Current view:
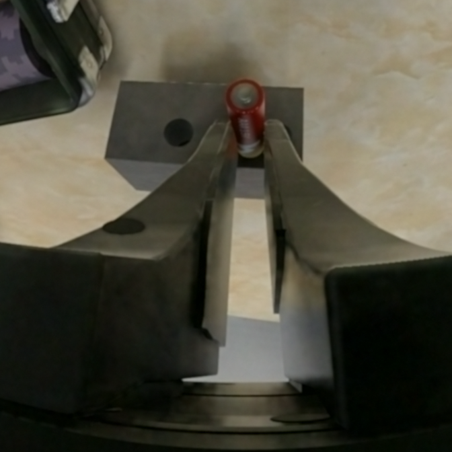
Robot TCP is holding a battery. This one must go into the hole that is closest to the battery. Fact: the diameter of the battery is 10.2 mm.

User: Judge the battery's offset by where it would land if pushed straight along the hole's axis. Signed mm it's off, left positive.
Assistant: 9.8 mm
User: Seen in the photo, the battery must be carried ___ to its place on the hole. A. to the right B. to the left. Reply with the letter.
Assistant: A
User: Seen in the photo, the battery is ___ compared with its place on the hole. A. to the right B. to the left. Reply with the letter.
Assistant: B
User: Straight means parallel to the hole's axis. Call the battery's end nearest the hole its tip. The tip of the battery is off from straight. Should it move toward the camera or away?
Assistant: toward
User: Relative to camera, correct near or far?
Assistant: Far
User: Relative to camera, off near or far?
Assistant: Near
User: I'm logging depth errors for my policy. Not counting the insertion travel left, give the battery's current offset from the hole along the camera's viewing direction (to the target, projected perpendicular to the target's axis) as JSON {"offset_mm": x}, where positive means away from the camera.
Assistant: {"offset_mm": -3.5}
